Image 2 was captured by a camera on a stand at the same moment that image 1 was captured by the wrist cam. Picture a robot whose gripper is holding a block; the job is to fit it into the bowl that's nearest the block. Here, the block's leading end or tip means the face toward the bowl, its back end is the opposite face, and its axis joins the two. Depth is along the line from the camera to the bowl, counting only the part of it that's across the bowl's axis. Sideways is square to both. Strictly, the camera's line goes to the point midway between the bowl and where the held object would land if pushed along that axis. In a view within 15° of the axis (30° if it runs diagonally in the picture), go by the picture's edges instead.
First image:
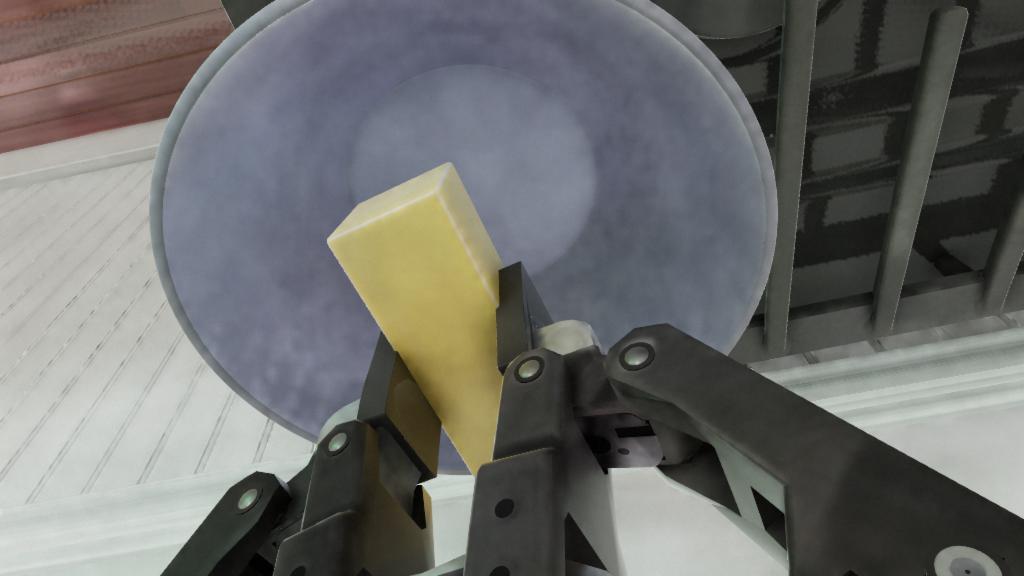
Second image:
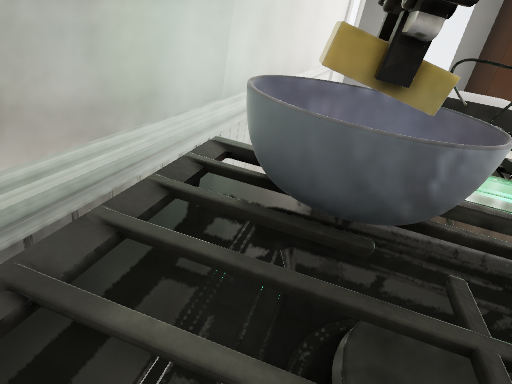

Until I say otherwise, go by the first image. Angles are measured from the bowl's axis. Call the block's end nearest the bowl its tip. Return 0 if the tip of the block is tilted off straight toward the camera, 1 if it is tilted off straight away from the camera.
1

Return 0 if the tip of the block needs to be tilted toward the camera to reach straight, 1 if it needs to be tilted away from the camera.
0

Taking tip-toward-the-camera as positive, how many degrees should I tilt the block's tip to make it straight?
13 degrees

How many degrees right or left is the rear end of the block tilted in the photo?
4° left.
